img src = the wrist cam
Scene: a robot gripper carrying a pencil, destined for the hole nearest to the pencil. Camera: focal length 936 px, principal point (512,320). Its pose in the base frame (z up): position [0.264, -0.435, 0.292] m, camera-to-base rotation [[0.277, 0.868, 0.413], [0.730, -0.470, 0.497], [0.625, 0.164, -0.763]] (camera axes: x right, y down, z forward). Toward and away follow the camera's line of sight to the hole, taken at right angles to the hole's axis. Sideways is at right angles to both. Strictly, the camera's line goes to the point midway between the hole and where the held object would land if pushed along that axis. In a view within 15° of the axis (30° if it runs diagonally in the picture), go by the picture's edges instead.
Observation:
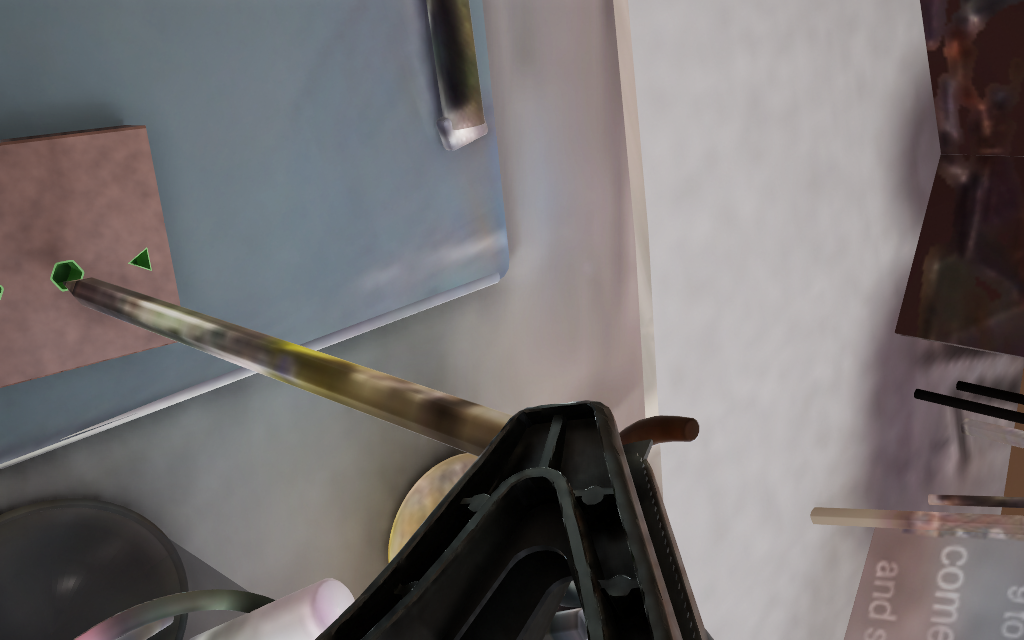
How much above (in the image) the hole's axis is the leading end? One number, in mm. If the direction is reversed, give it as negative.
-2

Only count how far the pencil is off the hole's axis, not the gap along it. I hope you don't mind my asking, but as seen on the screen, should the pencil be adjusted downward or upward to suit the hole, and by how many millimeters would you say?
Upward, 2 mm

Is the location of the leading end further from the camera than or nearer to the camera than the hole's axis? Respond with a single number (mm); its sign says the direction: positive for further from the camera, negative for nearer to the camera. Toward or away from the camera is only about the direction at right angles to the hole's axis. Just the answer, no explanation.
-1

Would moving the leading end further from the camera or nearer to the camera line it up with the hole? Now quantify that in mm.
1 mm further

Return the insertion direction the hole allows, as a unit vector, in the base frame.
[0.00, 0.00, -1.00]

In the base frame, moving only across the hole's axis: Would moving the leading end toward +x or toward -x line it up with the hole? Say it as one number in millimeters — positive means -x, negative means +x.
0

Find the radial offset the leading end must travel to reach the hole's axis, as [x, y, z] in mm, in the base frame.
[-0.1, 2.5, 0.0]

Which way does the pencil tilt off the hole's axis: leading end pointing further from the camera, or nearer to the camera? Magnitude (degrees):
7.1° nearer

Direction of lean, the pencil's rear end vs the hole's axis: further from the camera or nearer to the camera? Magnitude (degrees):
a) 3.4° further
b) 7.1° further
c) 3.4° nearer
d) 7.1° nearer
b

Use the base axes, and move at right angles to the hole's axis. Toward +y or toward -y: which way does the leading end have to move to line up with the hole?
+y
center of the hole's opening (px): (67,275)
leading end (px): (63,282)
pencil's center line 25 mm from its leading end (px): (105,297)
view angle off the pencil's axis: 22.8°
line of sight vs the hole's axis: 15.5°
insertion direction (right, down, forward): [-0.63, -0.16, 0.76]
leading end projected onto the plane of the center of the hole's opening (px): (58,280)
